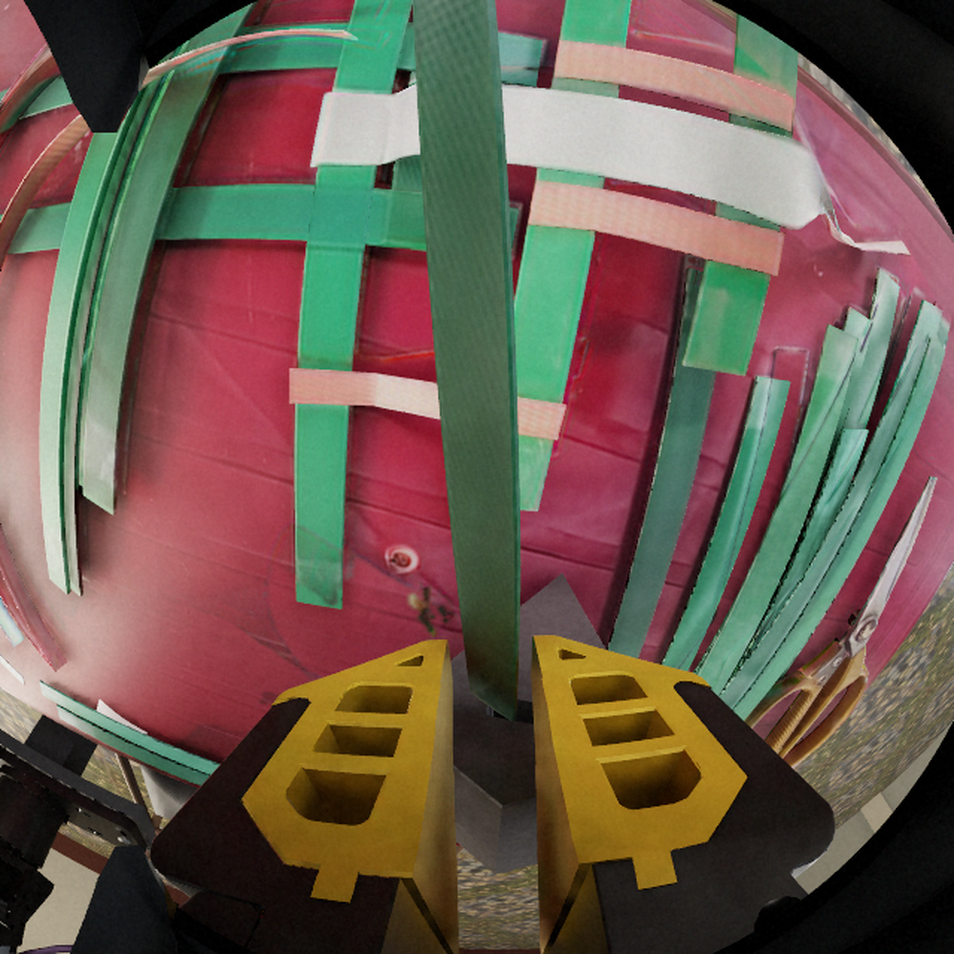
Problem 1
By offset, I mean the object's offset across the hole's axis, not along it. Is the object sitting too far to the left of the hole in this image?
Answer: Yes
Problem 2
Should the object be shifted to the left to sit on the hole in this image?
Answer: No
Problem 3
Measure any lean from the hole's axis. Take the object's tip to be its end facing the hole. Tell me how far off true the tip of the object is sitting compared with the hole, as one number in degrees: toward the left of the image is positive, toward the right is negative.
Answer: -4°
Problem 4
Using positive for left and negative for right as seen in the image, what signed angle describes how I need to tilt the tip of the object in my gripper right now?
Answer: 4°
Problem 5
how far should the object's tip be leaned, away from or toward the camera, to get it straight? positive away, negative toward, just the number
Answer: -5°
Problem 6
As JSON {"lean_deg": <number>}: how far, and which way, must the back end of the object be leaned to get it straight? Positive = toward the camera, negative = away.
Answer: {"lean_deg": -5}
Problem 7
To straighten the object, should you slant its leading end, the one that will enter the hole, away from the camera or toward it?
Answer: toward
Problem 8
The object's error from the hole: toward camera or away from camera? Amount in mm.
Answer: Toward camera, 4.7 mm.
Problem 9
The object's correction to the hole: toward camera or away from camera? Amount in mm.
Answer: Away from camera, 4.7 mm.
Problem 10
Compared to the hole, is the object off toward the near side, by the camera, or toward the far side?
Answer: Toward the near side, 4.7 mm.
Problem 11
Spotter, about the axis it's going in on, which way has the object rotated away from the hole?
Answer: Clockwise
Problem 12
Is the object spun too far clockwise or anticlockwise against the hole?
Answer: clockwise
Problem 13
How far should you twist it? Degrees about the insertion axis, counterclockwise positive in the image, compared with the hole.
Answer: +31
